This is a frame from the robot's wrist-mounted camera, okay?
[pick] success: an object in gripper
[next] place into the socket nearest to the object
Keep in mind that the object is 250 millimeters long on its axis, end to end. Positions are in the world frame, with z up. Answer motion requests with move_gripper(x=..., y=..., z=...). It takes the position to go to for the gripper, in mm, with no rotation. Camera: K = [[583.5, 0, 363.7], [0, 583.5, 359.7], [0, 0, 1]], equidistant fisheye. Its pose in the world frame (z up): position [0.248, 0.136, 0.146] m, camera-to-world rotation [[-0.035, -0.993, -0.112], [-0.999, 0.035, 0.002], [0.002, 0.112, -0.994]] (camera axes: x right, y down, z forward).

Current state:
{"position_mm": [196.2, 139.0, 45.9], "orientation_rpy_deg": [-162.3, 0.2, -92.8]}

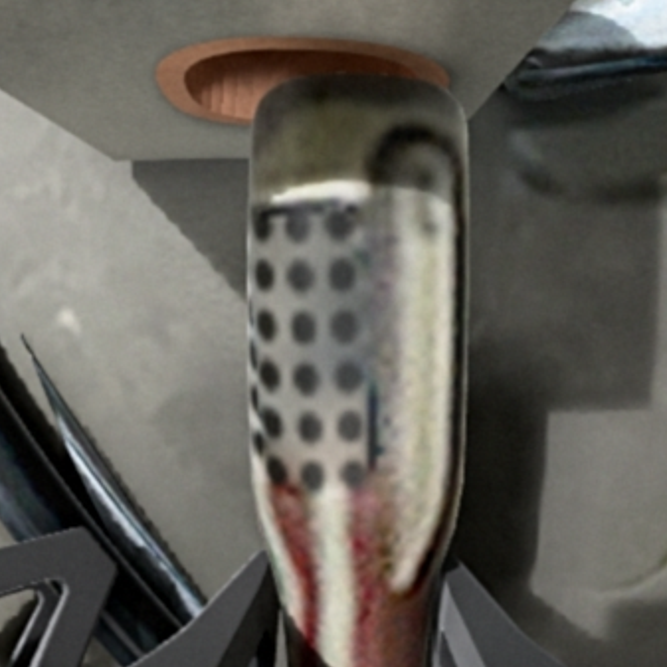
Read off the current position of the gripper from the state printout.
[196.2, 139.0, 45.9]

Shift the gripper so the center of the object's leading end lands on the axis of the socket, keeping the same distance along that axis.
move_gripper(x=196.8, y=148.5, z=44.0)
